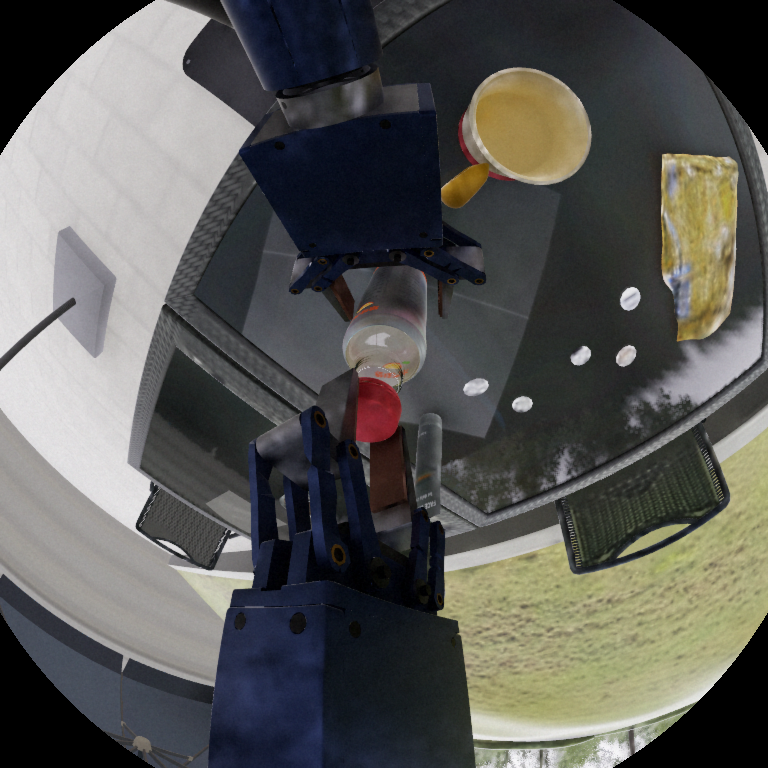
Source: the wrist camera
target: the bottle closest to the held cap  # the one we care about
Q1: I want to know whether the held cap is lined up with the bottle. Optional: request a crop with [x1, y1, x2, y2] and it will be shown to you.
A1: [310, 350, 420, 460]
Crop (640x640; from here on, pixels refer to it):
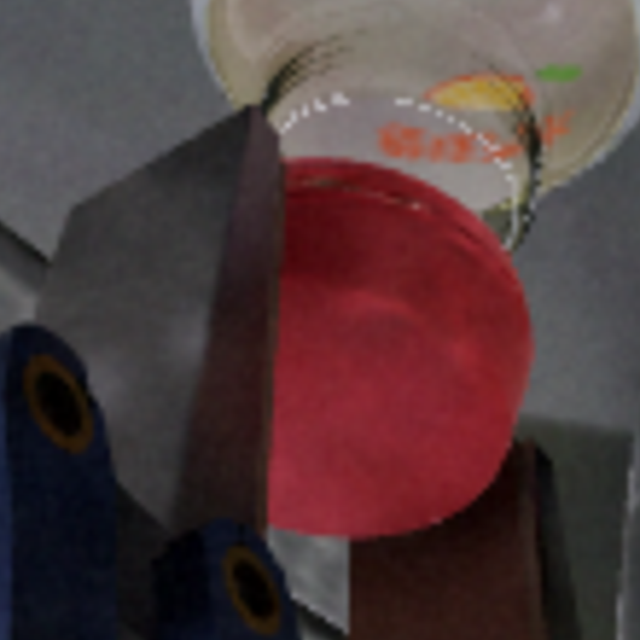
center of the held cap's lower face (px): (343, 291)
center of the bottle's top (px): (385, 204)
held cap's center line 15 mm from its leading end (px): (318, 400)
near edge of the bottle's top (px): (411, 94)
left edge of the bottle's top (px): (246, 172)
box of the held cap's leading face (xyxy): [163, 148, 527, 416]
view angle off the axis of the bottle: 41°
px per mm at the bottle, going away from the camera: 7.2
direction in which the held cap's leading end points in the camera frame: [0.12, -0.65, 0.75]
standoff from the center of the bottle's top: 11 mm
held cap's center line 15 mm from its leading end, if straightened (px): (318, 398)
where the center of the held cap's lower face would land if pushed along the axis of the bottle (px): (360, 218)
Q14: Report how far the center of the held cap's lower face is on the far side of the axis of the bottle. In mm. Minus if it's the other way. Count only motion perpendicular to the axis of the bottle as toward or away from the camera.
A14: +3
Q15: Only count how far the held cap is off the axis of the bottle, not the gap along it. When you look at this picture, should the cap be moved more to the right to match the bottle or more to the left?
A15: right
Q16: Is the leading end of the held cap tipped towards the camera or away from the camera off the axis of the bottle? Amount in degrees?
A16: towards, 1°
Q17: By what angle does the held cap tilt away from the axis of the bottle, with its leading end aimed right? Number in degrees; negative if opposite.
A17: 0
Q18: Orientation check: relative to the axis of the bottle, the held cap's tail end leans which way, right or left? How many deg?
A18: 0°
